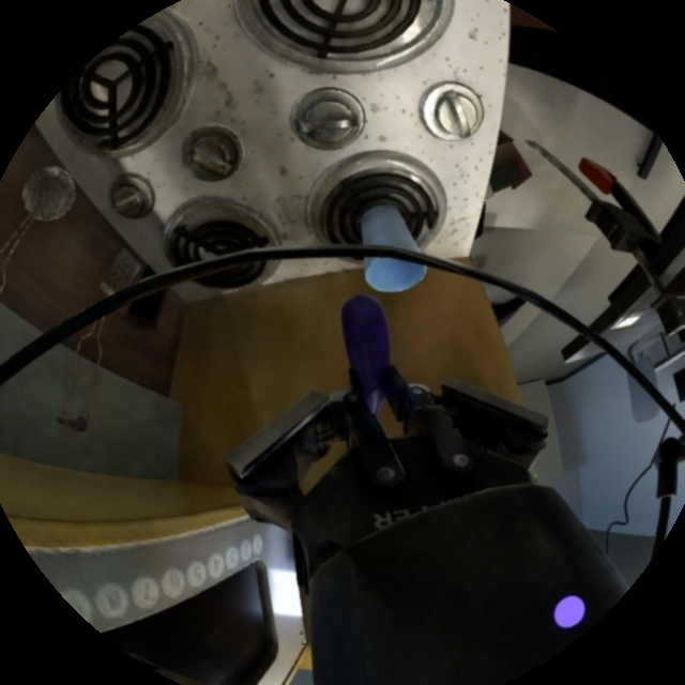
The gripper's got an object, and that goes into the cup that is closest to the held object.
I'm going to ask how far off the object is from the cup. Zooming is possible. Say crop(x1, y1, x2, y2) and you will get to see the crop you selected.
crop(220, 220, 460, 460)
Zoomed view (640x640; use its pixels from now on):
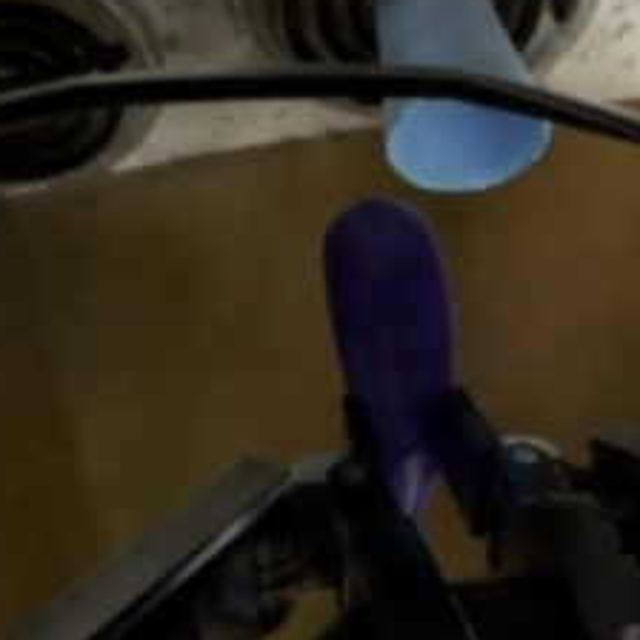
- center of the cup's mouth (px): (469, 141)
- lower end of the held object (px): (370, 201)
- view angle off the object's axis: 67 degrees
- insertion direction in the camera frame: [-0.08, -0.89, 0.44]
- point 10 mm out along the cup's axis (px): (476, 167)
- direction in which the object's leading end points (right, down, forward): [-0.13, -0.97, 0.22]
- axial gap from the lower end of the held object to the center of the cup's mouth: 19.0 mm
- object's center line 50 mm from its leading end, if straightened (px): (392, 373)
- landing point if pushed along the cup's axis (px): (362, 147)
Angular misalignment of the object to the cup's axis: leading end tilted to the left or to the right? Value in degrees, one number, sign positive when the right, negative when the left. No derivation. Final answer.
0
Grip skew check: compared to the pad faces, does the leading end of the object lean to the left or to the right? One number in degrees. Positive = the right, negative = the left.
-4
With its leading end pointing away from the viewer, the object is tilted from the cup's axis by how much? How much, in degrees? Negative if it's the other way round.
-14
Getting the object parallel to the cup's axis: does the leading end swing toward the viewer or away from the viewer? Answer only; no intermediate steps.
away
